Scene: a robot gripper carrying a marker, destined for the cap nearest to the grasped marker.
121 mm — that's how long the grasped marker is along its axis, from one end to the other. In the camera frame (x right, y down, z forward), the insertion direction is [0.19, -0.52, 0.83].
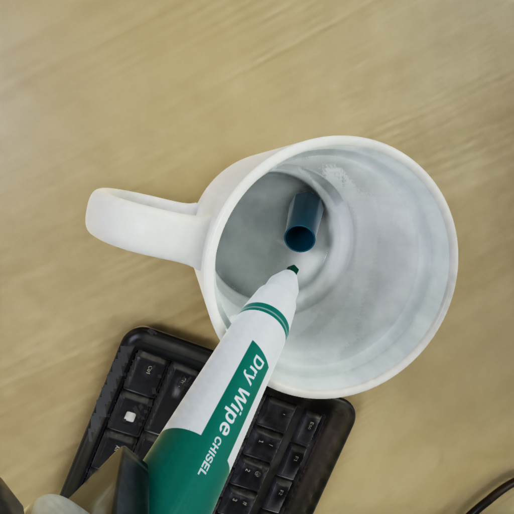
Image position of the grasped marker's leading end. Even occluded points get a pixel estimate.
(292, 267)
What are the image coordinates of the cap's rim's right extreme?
(313, 241)
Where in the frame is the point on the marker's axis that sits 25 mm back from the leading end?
(273, 303)
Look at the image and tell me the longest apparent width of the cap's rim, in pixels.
29
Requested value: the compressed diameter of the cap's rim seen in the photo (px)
24
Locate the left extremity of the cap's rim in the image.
(285, 235)
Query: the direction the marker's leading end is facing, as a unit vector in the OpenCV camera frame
[0.34, -0.48, 0.81]
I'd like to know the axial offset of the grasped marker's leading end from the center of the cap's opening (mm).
29
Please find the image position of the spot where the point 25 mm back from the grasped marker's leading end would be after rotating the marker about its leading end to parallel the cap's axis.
(283, 306)
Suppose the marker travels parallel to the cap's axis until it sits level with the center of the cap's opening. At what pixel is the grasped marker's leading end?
(300, 232)
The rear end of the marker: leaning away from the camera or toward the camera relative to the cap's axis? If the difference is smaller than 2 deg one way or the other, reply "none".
none
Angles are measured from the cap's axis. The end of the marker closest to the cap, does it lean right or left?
It leans right.
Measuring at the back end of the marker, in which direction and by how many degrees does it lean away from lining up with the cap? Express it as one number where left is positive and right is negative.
+9°
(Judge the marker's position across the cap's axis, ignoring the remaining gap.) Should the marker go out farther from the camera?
Yes
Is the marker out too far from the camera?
No
